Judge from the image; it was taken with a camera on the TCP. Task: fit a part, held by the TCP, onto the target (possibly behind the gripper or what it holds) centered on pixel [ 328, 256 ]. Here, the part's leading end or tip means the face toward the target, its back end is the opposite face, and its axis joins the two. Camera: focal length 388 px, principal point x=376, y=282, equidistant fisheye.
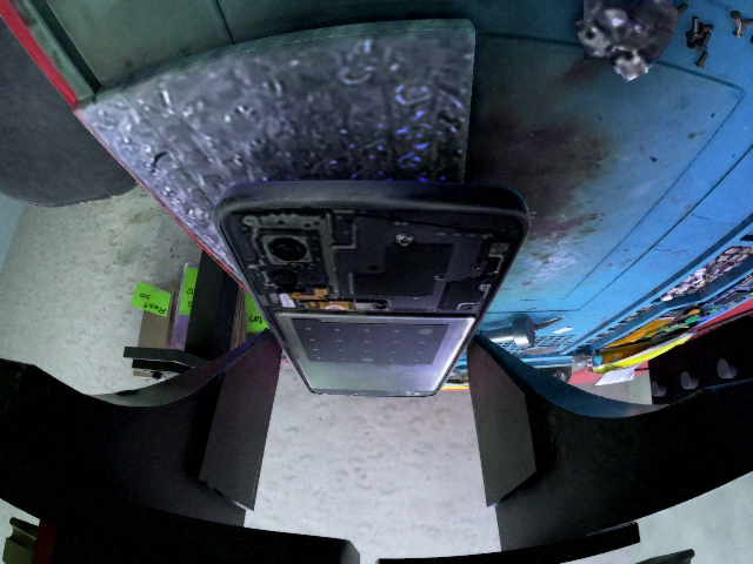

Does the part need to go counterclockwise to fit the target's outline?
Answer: Yes
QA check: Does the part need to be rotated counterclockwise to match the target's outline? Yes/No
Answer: Yes
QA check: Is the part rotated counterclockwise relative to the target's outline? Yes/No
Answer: No
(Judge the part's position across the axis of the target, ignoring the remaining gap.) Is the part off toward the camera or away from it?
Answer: away
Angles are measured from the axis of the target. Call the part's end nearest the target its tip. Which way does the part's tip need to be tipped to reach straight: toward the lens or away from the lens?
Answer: Toward the lens, by 8.7°.
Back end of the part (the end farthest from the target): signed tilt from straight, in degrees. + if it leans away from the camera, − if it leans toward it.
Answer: -8.7°
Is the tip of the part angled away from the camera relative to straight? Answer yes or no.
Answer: yes
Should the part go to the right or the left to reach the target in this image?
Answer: The left
